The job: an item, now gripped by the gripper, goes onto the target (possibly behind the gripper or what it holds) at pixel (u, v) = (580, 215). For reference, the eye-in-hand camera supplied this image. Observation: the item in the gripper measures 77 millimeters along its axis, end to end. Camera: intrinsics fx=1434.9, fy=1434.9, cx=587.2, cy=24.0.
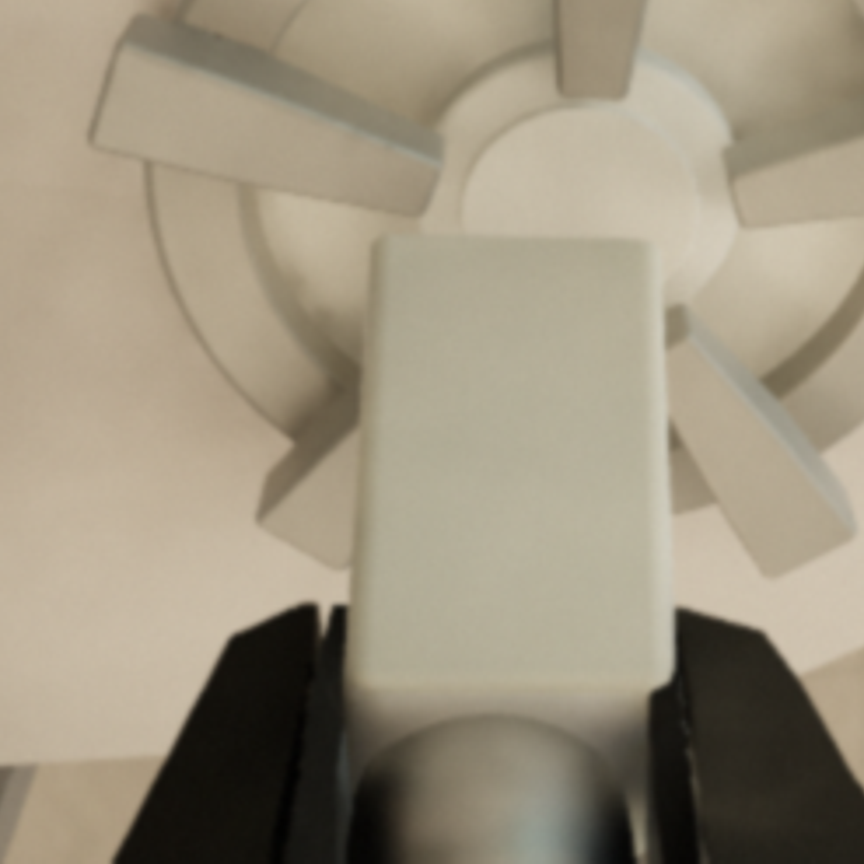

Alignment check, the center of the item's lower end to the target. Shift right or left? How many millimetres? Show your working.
Leading end at (512, 339), target at (580, 215)
Gap along the axis ≈ 35.4 mm
Pushed straight on, it lands at (513, 197)
Its miss has a component of 66.0 px left
Scale that way ≈ 6.72 px/mm
Offset = 66.0 / 6.72 = 9.8 mm
=> right, 9.8 mm
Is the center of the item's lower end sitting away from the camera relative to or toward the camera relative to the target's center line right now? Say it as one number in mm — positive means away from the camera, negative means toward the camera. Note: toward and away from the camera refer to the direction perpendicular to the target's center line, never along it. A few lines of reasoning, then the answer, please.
Leading end at (512, 339), target at (580, 215)
Gap along the axis ≈ 35.4 mm
Pushed straight on, it lands at (513, 197)
Its miss has a component of 20.7 px toward the camera
Scale that way ≈ 5.84 px/mm
Offset = 20.7 / 5.84 = 3.5 mm
=> -3.5
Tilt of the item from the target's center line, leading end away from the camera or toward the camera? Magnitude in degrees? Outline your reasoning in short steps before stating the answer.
If it were straight, the item would be seen about 35° from end-on
It's seen about 45° from end-on
Its back end leans 45 - 35 = 10° away from the camera, so its leading end points toward the camera
=> toward, 10°
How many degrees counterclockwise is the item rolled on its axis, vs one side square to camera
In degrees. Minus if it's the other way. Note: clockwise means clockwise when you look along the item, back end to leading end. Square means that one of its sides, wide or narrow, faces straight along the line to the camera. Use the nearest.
-1
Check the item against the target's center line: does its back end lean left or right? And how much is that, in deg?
left, 1°
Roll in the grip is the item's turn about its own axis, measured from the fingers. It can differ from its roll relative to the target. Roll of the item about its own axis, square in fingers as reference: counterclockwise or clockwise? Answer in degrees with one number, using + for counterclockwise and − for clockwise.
-4
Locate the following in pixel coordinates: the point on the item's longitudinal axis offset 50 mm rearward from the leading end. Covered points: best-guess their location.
(507, 716)
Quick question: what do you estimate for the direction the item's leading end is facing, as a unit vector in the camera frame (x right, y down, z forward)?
[-0.03, -0.54, 0.84]
